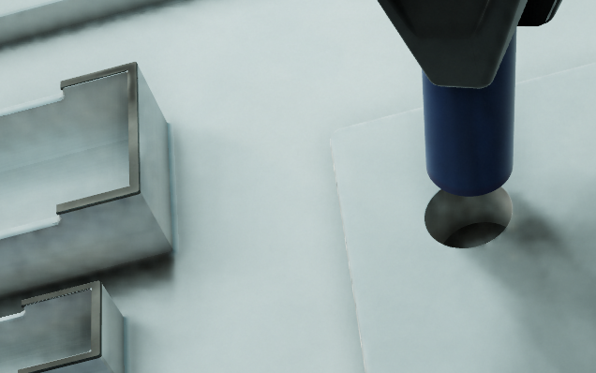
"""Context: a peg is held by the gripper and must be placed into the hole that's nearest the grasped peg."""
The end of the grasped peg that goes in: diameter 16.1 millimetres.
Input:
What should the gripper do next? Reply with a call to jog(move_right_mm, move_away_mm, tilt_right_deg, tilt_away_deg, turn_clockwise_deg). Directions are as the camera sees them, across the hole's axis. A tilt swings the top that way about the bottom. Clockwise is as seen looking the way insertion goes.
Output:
jog(-2.5, -1.4, -10, 0, 0)
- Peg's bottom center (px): (469,165)
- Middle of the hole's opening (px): (468,212)
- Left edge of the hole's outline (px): (425,223)
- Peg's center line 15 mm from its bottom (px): (468,107)
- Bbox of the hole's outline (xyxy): [424, 178, 512, 247]
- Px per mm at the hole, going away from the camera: 4.0
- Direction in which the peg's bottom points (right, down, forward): [0.04, 0.65, 0.76]
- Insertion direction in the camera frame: [0.20, 0.62, 0.76]
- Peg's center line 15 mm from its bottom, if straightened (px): (454,110)
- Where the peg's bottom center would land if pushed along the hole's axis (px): (479,203)
